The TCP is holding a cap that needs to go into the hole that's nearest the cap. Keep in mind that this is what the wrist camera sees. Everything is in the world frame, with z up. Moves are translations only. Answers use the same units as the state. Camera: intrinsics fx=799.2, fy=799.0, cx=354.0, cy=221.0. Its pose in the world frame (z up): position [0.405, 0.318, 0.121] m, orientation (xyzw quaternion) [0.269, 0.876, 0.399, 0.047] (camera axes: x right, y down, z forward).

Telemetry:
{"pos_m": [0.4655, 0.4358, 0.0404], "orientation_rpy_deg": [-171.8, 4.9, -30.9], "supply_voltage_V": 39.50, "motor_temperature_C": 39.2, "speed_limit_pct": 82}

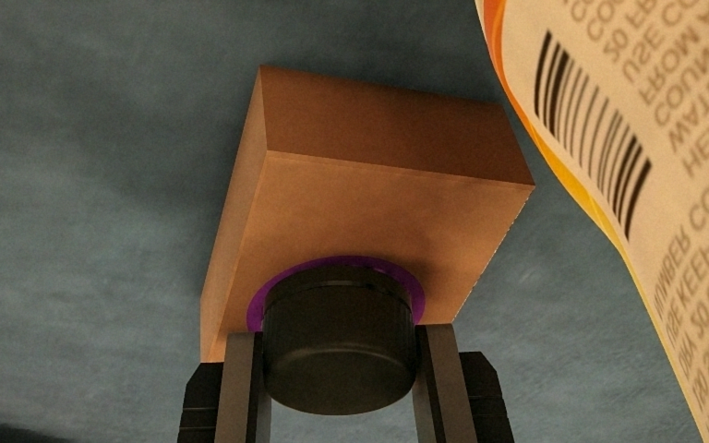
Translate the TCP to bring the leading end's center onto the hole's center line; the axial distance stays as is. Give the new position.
[0.4684, 0.4407, 0.0404]
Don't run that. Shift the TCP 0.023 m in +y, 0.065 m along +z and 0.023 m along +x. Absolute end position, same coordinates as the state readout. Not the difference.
[0.4885, 0.4588, 0.1054]
